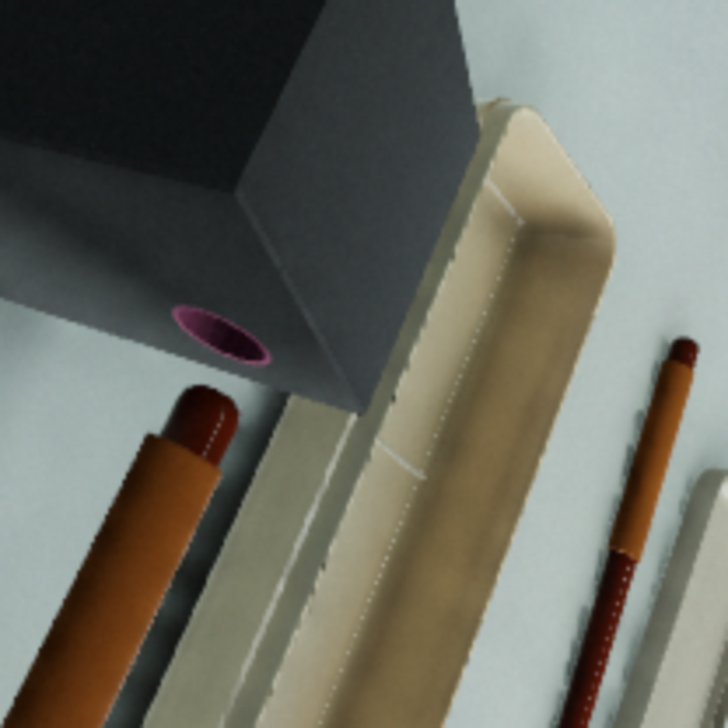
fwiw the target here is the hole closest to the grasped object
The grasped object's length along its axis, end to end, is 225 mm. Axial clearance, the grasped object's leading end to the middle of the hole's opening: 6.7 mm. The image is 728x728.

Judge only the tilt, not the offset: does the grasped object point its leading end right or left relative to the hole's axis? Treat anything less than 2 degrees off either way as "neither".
neither

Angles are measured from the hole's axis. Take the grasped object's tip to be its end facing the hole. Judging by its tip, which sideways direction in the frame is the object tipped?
Right

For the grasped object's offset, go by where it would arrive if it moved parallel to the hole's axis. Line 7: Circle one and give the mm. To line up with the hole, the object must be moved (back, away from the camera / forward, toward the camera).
Back, away from the camera, 3 mm

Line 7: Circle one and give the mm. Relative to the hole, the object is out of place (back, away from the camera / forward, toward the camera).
Forward, toward the camera, 3 mm

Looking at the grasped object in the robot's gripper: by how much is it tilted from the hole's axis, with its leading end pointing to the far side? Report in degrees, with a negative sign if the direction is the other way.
-1

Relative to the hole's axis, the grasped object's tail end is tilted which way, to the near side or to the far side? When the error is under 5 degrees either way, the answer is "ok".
ok

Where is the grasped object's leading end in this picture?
(217, 392)

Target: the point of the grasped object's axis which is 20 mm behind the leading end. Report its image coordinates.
(132, 563)

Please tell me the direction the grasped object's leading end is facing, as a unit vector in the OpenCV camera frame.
[0.45, -0.85, 0.27]

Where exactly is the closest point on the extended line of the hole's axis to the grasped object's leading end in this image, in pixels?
(196, 389)

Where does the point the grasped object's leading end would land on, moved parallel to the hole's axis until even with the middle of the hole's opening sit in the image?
(242, 338)

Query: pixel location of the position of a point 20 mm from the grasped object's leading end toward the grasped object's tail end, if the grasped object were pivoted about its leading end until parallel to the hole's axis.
(137, 566)
